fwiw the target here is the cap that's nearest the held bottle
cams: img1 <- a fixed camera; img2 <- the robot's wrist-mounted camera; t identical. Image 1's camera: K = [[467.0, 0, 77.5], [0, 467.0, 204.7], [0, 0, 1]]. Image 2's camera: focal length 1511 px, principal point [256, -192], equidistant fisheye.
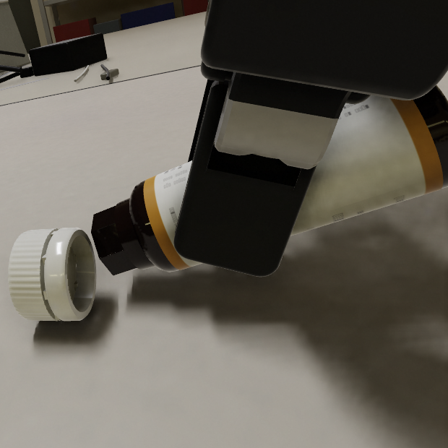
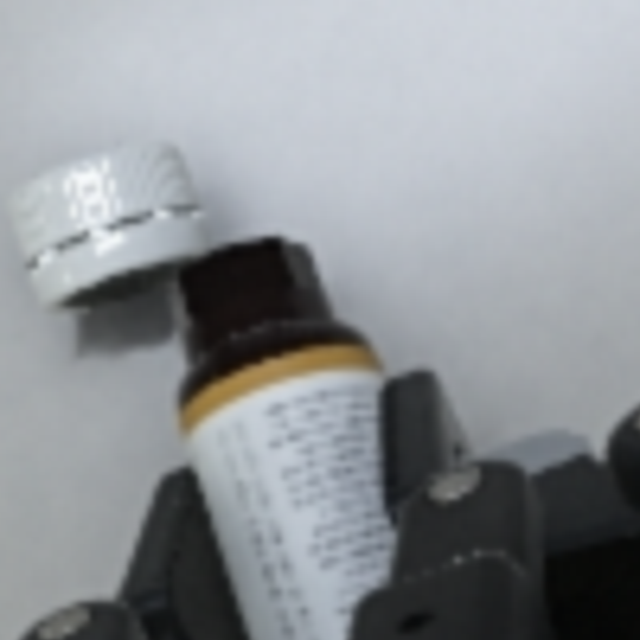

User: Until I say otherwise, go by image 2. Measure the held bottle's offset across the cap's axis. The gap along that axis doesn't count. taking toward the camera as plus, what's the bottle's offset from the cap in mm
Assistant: +4 mm

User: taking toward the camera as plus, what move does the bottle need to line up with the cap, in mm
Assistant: -4 mm

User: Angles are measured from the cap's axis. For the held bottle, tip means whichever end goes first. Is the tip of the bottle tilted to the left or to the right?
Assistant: The tip is tilted to the right.

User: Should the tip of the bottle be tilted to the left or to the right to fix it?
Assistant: The tip should be tilted to the left.

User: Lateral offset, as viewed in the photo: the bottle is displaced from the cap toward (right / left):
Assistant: Right

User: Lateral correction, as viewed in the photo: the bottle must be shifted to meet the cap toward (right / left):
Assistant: Left

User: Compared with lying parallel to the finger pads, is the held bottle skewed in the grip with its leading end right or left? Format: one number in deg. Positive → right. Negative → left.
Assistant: -1

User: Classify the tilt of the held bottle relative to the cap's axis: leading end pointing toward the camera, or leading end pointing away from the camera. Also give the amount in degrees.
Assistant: away, 17°

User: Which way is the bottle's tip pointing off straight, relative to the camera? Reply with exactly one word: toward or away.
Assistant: away

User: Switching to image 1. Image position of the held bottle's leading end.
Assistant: [108, 244]

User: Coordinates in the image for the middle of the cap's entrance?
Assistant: [81, 273]

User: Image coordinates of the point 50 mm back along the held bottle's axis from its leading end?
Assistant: [305, 173]

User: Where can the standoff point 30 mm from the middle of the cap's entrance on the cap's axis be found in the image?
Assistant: [208, 270]

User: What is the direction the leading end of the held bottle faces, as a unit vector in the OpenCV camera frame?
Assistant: [-0.84, 0.35, 0.42]

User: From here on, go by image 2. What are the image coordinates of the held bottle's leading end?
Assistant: [238, 273]

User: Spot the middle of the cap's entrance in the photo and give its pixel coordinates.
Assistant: [130, 284]

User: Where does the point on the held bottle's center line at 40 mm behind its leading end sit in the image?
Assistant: [346, 581]

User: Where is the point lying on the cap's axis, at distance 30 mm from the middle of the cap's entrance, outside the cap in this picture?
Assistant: [213, 515]

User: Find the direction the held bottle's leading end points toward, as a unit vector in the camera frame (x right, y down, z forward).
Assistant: [-0.30, -0.69, 0.66]

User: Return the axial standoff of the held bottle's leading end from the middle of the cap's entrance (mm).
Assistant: 4 mm

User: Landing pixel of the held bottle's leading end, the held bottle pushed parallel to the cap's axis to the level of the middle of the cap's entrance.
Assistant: [228, 246]

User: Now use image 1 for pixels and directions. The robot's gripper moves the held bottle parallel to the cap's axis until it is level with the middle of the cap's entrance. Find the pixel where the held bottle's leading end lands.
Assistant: [95, 244]

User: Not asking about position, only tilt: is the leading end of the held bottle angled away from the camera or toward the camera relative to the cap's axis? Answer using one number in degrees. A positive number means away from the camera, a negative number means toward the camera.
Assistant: 7

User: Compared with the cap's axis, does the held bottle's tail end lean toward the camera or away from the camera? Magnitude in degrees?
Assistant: toward, 7°
